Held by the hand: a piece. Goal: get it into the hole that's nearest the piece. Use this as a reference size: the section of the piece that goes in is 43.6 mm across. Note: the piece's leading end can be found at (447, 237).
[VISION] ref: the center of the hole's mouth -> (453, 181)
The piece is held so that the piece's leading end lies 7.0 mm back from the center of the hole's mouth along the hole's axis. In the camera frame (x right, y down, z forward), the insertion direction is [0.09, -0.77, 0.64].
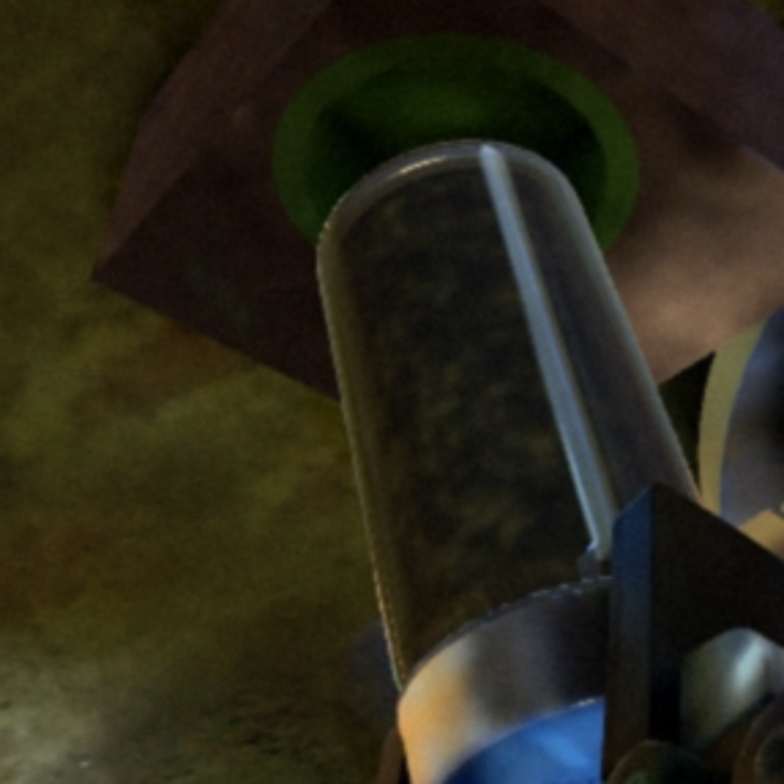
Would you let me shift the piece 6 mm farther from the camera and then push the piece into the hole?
Not yet. That move goes the wrong way. Tilt the piece's back end 15° left and 4° farther from the camera, pivoting on its leading end. Shift the piece 6 mm closer to the camera. Then slide it straight in.
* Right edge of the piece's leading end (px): (572, 225)
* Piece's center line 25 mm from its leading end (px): (481, 351)
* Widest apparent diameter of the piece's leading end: 261 px
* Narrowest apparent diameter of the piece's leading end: 183 px
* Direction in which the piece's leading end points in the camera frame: [-0.18, -0.72, 0.67]
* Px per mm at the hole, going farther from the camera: 4.4
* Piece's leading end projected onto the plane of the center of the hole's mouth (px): (450, 206)
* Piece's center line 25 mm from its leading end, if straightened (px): (436, 358)
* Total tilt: 16°
